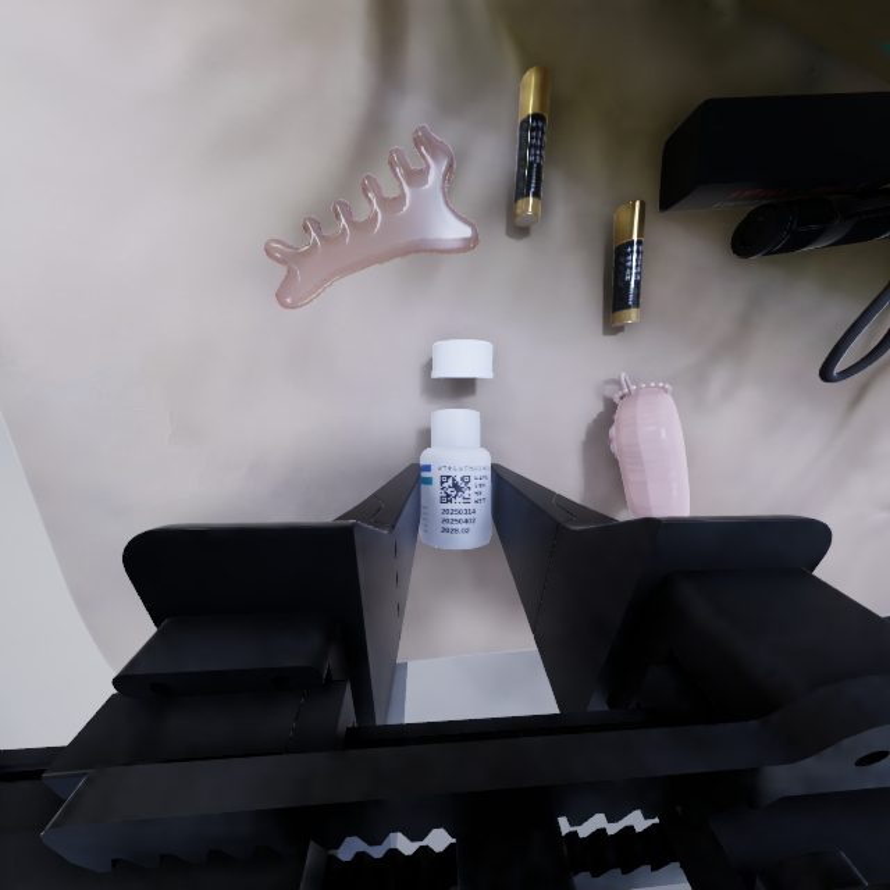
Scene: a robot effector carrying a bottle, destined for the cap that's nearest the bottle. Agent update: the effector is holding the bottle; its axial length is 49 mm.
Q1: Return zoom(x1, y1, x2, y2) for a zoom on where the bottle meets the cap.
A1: zoom(340, 330, 610, 600)
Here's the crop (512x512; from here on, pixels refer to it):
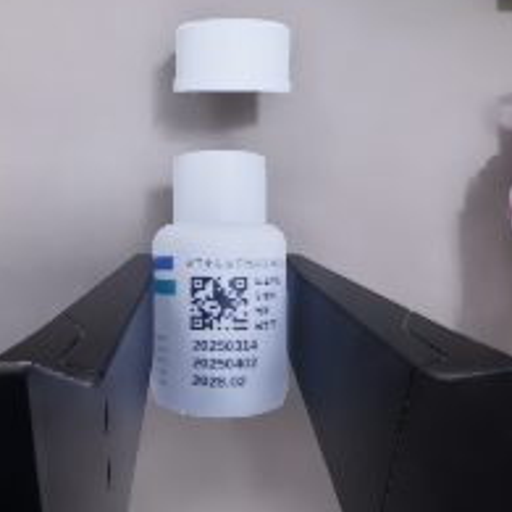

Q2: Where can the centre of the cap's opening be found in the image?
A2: (231, 92)

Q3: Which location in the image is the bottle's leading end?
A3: (219, 160)

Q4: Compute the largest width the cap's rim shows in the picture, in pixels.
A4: 99

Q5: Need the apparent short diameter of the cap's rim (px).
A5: 3

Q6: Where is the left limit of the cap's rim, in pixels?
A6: (182, 91)

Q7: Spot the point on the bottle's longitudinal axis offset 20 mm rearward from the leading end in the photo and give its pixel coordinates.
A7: (219, 257)

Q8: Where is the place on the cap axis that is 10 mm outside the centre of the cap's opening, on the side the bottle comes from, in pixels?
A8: (230, 139)

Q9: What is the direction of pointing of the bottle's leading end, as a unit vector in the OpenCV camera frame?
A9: [0.00, -1.00, 0.09]

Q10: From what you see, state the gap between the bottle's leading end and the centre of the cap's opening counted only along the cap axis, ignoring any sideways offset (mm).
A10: 14

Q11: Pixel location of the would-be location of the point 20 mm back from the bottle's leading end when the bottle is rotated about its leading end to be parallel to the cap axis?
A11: (217, 253)

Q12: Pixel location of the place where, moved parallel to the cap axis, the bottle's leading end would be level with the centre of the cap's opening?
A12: (220, 90)

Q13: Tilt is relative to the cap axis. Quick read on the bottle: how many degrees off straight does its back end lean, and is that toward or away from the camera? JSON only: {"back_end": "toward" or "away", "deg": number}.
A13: {"back_end": "toward", "deg": 17}

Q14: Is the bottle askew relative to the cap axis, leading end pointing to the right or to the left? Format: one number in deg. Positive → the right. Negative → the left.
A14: -1

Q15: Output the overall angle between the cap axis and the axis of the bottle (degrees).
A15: 17
